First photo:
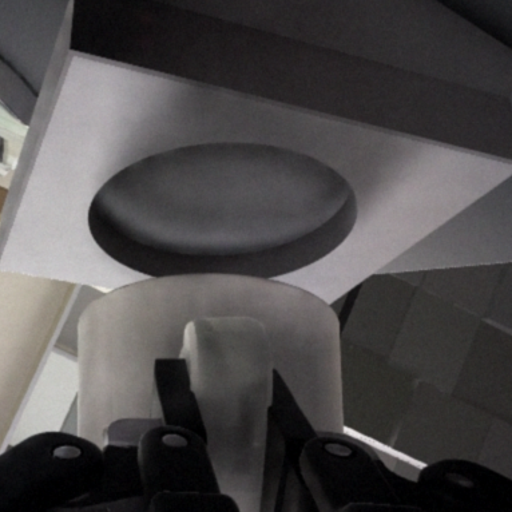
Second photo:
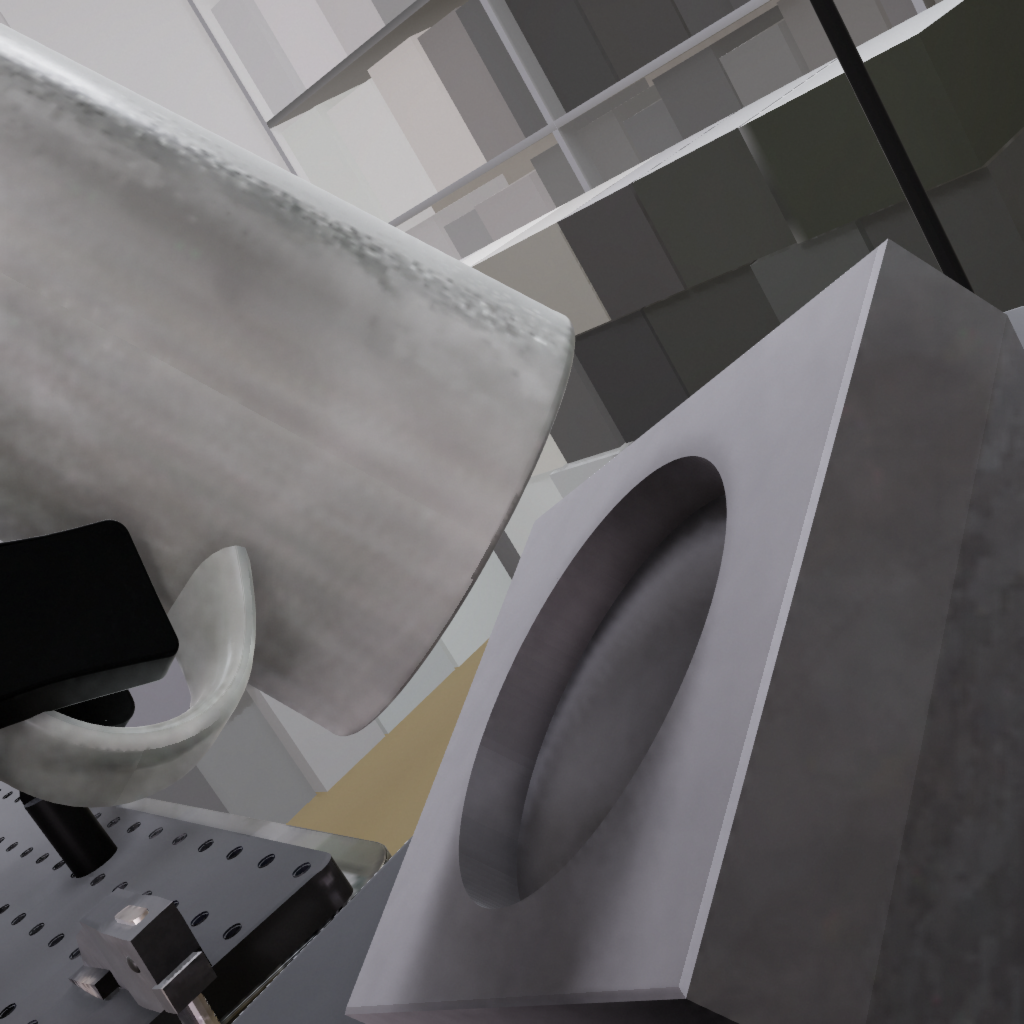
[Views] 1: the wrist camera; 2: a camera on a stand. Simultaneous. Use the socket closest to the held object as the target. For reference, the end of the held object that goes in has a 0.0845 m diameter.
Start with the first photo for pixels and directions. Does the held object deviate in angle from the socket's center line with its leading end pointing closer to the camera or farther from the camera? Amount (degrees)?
1 degree closer
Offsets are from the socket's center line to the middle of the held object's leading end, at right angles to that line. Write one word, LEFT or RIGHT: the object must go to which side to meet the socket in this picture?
RIGHT
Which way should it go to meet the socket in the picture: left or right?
Right
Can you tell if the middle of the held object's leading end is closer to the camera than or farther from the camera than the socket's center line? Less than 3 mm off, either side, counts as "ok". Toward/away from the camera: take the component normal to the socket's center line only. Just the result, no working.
farther
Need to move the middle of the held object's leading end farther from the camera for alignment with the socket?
no
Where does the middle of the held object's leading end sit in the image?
[205, 329]
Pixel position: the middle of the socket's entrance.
[218, 224]
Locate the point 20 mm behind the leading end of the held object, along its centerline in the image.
[206, 387]
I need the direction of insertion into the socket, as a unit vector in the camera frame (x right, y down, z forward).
[0.05, -0.88, 0.46]
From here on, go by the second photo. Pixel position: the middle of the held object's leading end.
[453, 525]
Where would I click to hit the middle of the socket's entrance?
[582, 672]
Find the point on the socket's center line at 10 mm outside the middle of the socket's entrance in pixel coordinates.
[534, 647]
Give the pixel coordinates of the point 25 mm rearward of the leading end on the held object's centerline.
[329, 457]
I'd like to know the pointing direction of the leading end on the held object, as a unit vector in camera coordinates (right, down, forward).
[0.85, 0.48, 0.21]
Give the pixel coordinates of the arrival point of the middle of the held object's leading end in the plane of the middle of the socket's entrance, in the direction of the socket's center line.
[603, 605]
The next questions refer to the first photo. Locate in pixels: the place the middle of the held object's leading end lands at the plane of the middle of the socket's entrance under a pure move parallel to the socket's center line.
[203, 244]
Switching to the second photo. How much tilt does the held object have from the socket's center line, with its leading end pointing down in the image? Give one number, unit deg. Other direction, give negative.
1
